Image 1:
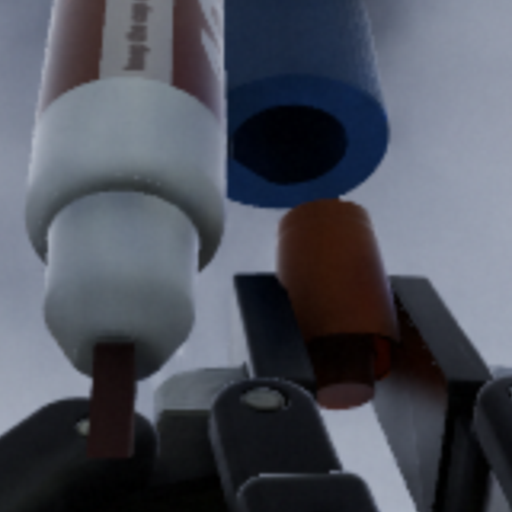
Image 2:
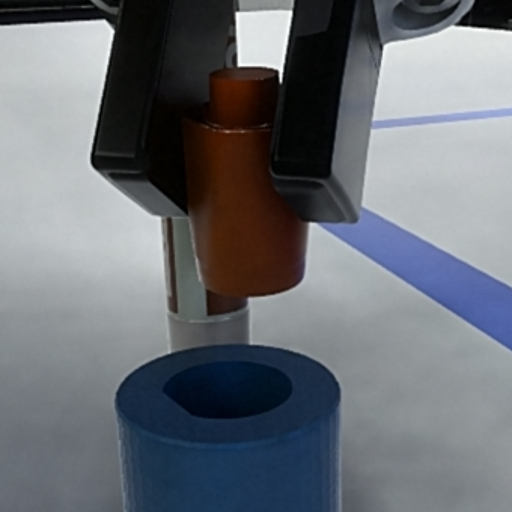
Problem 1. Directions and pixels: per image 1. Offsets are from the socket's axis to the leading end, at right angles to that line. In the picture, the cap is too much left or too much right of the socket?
Too much right

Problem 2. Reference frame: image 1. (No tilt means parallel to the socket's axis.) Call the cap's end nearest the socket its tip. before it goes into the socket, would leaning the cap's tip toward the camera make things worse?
yes

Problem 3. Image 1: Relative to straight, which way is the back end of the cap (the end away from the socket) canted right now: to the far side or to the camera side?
Far side
